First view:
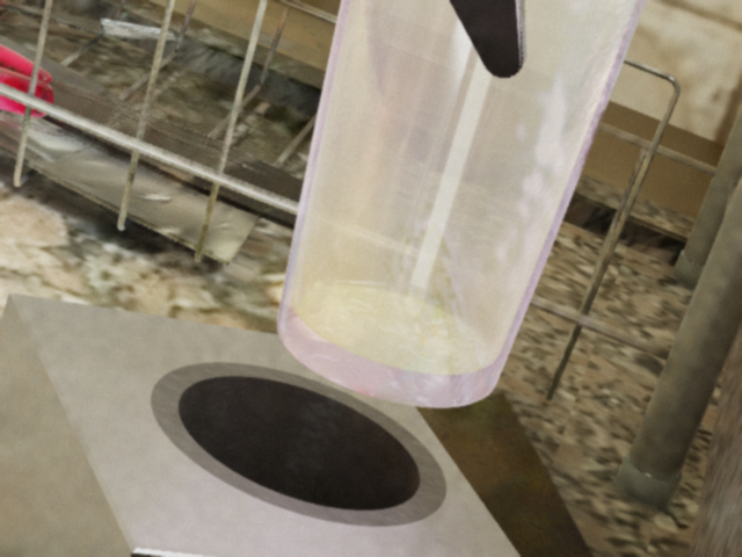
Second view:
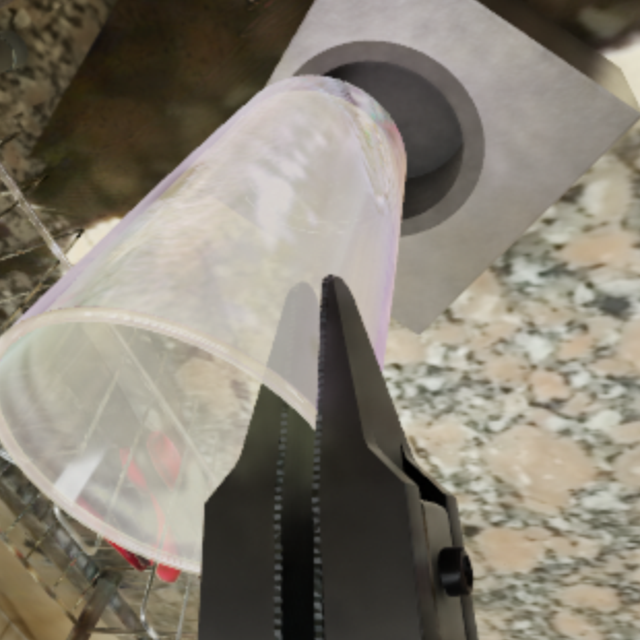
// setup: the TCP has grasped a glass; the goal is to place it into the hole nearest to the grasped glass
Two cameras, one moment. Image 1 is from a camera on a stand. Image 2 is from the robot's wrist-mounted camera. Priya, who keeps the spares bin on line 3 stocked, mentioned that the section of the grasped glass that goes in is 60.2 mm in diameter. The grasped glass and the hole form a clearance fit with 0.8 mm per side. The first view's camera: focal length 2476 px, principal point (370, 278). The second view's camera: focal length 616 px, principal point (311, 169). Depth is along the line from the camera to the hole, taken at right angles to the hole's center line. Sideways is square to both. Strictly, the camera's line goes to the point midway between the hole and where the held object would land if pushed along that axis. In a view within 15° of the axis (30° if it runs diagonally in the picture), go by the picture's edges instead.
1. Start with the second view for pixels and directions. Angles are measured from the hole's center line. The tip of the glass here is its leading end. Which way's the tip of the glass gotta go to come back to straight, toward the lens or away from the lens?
Away
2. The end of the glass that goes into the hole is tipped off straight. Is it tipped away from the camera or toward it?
toward
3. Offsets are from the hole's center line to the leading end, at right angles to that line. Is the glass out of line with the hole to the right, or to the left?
left
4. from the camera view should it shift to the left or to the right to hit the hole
to the right
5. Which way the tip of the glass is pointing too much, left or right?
It points too much to the left.
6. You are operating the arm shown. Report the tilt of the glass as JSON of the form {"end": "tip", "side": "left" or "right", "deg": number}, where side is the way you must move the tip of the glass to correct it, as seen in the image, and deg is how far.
{"end": "tip", "side": "right", "deg": 3}
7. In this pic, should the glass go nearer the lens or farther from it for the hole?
Farther
